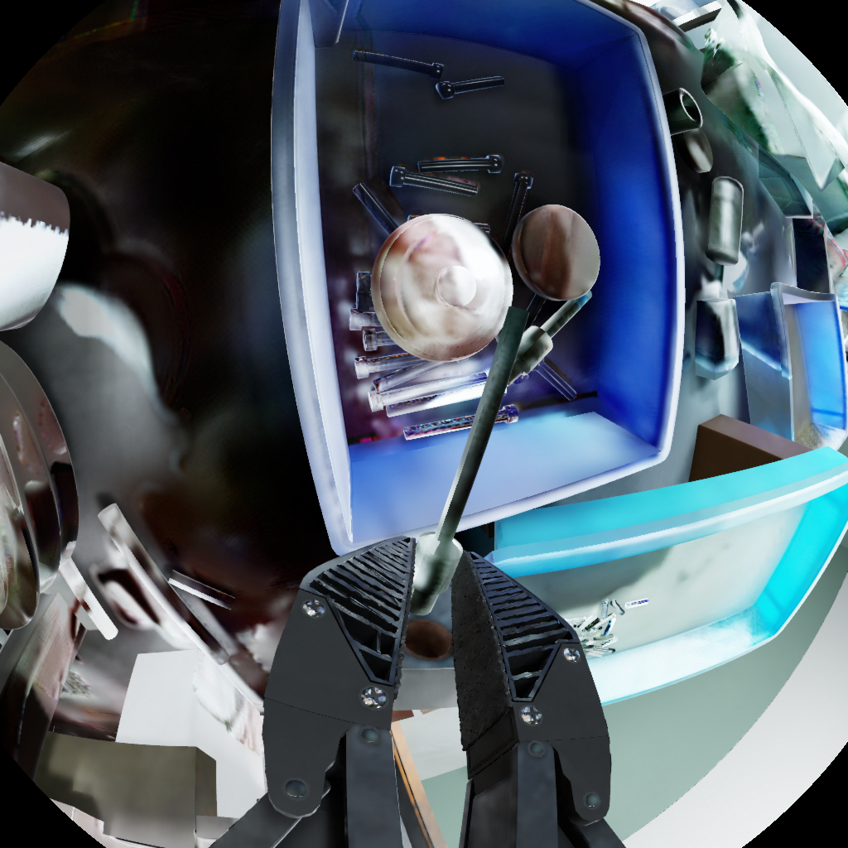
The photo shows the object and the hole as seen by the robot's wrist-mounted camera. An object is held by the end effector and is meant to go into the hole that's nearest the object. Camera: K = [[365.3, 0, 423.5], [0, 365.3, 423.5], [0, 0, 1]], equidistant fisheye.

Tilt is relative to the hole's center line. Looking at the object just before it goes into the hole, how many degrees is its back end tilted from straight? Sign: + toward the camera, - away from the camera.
+2°
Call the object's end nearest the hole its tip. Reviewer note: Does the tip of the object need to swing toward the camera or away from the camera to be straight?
The tip needs to swing 2° toward the camera.
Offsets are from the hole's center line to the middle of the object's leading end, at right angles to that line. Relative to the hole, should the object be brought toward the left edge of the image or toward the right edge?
It should be brought toward the right edge.
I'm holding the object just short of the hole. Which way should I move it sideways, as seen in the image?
Right.
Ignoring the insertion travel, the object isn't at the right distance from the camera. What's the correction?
Bring it closer to the camera.
